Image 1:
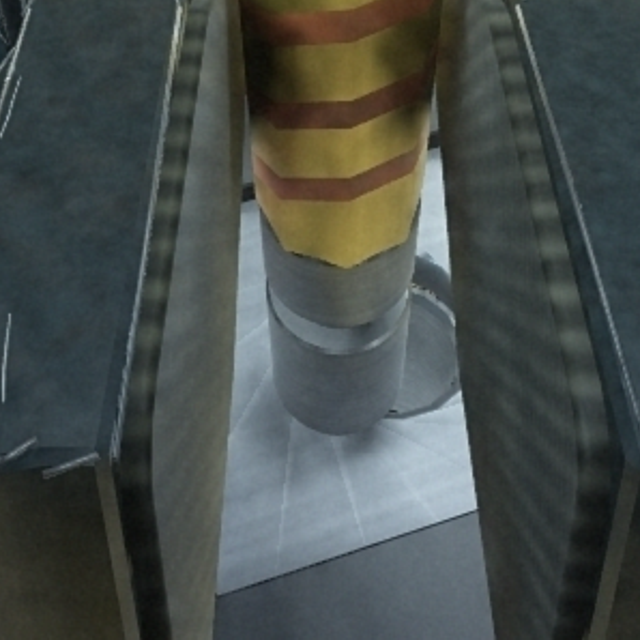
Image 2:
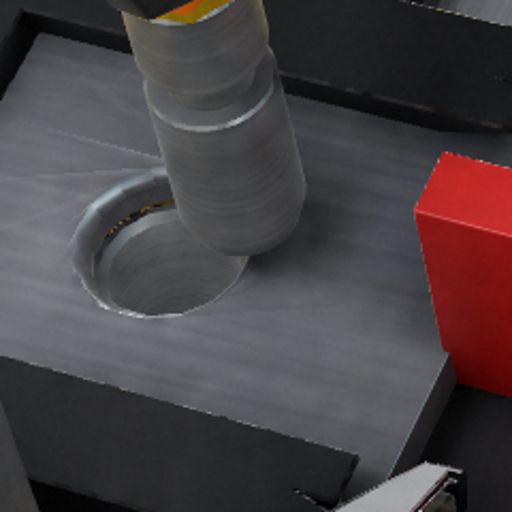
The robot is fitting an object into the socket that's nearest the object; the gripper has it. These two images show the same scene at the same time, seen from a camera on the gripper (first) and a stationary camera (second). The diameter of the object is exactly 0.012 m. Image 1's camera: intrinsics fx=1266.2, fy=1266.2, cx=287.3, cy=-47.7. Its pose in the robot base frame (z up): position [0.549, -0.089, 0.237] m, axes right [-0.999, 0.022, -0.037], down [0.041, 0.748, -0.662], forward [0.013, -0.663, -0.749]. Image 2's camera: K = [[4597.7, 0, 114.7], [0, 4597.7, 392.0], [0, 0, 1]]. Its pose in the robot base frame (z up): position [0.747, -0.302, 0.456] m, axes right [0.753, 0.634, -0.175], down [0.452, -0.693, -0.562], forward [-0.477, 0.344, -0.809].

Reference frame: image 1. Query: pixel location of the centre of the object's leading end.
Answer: [337, 382]
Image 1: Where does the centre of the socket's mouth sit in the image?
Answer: [390, 331]
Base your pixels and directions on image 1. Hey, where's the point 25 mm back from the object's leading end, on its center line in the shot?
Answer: [338, 255]
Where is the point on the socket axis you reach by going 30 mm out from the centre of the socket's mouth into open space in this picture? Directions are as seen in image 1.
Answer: [398, 167]
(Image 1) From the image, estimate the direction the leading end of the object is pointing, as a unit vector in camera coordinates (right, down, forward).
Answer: [0.03, 0.66, 0.75]
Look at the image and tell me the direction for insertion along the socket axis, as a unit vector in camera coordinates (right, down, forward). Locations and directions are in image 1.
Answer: [0.04, 0.66, 0.75]
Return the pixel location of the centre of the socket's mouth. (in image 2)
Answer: [166, 241]
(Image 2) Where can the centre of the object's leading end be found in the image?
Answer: [246, 213]
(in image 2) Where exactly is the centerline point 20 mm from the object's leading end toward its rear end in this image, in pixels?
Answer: [210, 77]
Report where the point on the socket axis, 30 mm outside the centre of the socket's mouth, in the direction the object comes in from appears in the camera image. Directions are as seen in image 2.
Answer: [108, 38]
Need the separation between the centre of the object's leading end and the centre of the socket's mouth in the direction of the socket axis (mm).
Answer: 2
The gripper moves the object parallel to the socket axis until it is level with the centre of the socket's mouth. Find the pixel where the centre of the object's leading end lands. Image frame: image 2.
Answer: [249, 224]
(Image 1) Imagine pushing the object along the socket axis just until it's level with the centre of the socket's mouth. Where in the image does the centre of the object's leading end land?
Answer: [337, 389]
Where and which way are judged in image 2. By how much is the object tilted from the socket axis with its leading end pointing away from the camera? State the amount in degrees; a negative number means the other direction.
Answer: -1
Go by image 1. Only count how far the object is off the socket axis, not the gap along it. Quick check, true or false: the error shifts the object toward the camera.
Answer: True
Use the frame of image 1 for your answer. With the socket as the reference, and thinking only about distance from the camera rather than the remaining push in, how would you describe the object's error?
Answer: Closer to the camera than the target
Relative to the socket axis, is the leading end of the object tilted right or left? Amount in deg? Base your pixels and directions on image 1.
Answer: 1 degree left
